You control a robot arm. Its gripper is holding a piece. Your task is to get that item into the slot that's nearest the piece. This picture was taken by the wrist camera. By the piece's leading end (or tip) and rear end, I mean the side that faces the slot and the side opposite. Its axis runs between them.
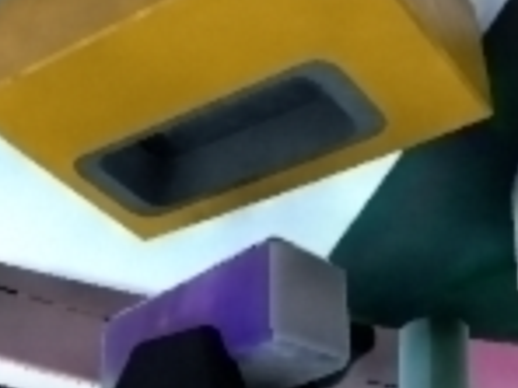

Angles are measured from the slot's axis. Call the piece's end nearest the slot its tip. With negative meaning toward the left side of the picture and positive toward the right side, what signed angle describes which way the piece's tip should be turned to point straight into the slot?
+3°

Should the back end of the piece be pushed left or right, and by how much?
Left, 3°

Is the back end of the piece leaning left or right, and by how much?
Right, 3°

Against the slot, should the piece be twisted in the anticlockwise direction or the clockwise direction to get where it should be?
clockwise

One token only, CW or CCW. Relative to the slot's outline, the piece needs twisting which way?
CW

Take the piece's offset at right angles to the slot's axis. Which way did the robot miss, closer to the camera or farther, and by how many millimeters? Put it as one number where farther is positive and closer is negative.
+8.6 mm

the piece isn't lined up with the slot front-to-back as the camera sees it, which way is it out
back, away from the camera

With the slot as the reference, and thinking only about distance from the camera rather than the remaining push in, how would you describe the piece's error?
Further from the camera than the target
